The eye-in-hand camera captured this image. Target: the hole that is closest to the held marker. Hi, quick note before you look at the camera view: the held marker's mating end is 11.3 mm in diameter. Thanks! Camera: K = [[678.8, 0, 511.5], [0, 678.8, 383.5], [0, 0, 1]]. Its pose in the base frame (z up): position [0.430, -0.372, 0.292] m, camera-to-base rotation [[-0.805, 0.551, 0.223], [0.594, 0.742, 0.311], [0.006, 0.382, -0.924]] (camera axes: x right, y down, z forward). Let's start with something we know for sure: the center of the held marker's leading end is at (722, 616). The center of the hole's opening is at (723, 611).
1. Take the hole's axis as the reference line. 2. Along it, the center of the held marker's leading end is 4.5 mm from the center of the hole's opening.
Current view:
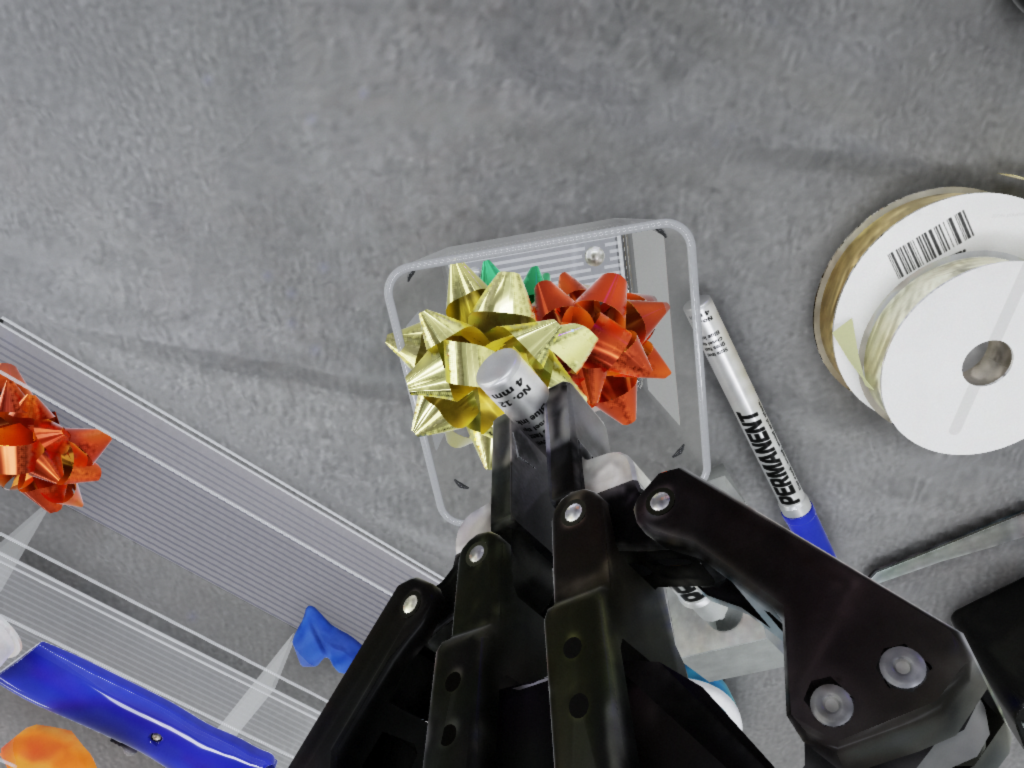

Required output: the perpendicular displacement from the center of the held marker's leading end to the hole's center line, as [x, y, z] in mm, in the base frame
[-0.5, -1.4, -3.4]

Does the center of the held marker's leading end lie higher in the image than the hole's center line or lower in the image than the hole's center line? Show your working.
Leading end at (722, 616), hole at (723, 611)
Gap along the axis ≈ 4.5 mm
Pushed straight in, it lands at (726, 620)
Its miss has a component of 10.3 px down in the image
Scale that way ≈ 2.79 px/mm
Offset = 10.3 / 2.79 = 3.7 mm
So: lower

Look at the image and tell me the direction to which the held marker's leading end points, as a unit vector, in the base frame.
[0.01, 0.97, -0.25]

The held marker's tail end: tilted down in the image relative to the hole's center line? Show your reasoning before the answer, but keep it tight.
Leading end at (722, 616)
50 mm back along its center line: (657, 545)
If it were straight, that would be at (664, 562)
The difference has a component of 19.1 px up in the image
At about 3.0 px/mm, that's 19.1 / 3.0 = 6.4 mm
Its tail end leans asin(6.4 / 50) = 7° that way, so its leading end points down in the image
So: no

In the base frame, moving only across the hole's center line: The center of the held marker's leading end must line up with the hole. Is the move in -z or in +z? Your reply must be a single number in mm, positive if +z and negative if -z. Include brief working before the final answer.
Move right ≈ -0.5 mm, along [-0.96, 0.10, 0.25]
Move down in the image ≈ -3.7 mm, along [0.27, 0.36, 0.89]
z: -0.5 × 0.25 + -3.7 × 0.89 = -3.4 mm
So: -3.4

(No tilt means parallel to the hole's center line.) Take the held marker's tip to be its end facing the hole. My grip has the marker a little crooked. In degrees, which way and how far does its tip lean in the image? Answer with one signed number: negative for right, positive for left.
-2°

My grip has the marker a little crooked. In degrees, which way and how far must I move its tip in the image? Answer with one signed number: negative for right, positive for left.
2°

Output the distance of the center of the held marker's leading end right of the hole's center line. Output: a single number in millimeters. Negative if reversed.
0.5

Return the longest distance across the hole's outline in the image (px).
40 px

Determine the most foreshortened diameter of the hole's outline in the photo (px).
38 px

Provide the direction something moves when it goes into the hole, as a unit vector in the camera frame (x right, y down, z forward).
[0.55, 0.55, 0.63]

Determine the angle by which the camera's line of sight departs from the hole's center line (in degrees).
26 degrees
